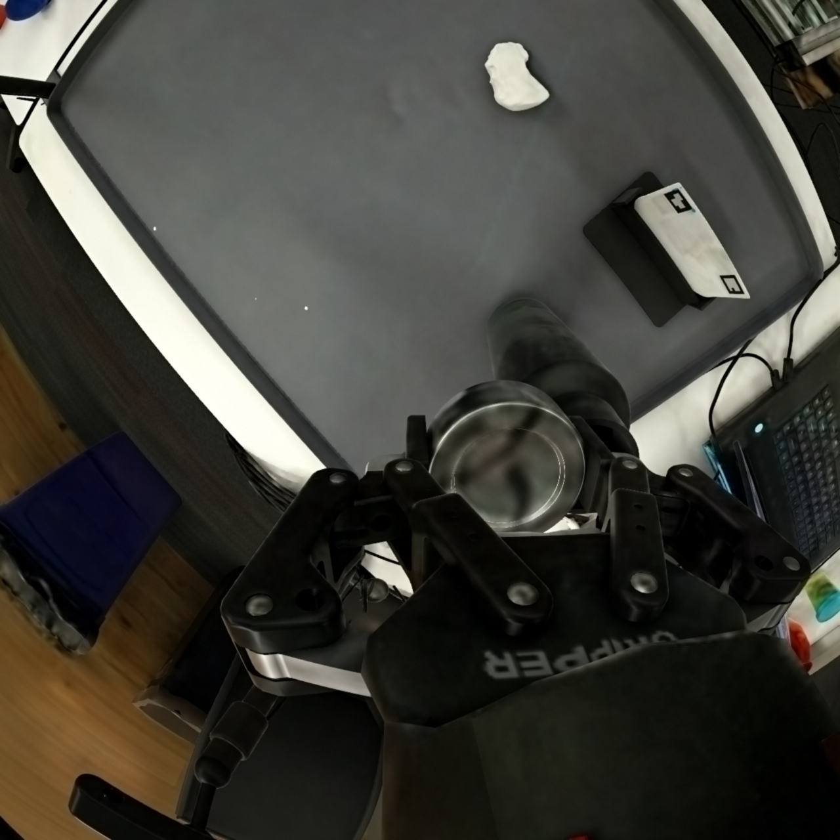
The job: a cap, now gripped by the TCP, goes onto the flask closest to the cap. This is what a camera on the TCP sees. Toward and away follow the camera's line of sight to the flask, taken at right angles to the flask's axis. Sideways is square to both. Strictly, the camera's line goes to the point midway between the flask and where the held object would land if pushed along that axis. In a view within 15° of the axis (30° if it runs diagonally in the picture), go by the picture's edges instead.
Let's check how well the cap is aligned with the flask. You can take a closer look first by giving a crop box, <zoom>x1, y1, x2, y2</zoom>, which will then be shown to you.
<zoom>360, 80, 830, 550</zoom>
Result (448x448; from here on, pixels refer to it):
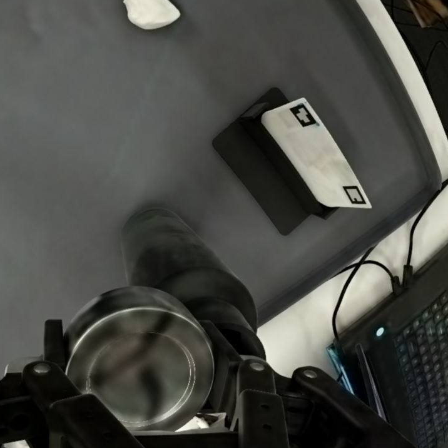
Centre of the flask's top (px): (217, 371)
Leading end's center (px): (131, 353)
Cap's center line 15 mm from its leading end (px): (138, 372)
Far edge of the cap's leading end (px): (150, 407)
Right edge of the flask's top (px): (266, 354)
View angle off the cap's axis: 29°
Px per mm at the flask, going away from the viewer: 1.8
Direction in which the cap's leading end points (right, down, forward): [-0.01, -0.39, 0.92]
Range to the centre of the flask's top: 19.4 cm

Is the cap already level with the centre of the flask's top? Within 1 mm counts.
No
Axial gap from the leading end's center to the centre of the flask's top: 15 mm
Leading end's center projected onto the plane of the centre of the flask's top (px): (129, 337)

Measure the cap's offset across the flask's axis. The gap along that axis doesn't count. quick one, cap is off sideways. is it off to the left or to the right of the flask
to the left

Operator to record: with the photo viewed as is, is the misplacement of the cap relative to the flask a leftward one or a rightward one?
Leftward

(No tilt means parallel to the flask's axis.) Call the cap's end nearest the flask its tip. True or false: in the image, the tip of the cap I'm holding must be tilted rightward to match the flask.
True

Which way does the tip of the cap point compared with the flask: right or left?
Left

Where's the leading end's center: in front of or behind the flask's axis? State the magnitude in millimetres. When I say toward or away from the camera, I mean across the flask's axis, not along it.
In front, 31 mm

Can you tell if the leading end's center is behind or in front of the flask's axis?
In front
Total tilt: 7°
